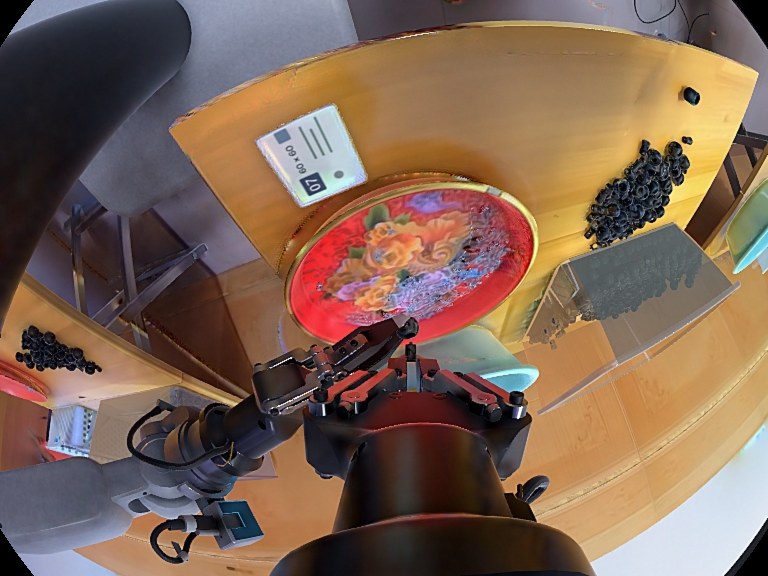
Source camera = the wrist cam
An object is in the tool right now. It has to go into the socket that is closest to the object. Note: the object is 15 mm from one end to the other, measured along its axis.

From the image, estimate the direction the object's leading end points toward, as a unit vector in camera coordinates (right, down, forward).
[0.04, -0.95, 0.31]

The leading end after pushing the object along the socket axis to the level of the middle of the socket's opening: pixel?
(409, 337)

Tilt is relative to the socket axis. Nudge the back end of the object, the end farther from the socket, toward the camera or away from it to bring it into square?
Toward the camera

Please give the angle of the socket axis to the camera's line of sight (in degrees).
66°

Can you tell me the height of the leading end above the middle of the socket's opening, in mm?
4.2 mm

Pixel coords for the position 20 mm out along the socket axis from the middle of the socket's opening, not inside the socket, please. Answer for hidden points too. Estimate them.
(416, 360)

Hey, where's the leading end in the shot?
(410, 342)

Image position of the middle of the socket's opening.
(409, 335)

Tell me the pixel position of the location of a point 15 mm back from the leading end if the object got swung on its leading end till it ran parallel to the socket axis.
(416, 360)

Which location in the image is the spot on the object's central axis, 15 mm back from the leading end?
(410, 362)

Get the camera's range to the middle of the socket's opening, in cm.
23.3 cm
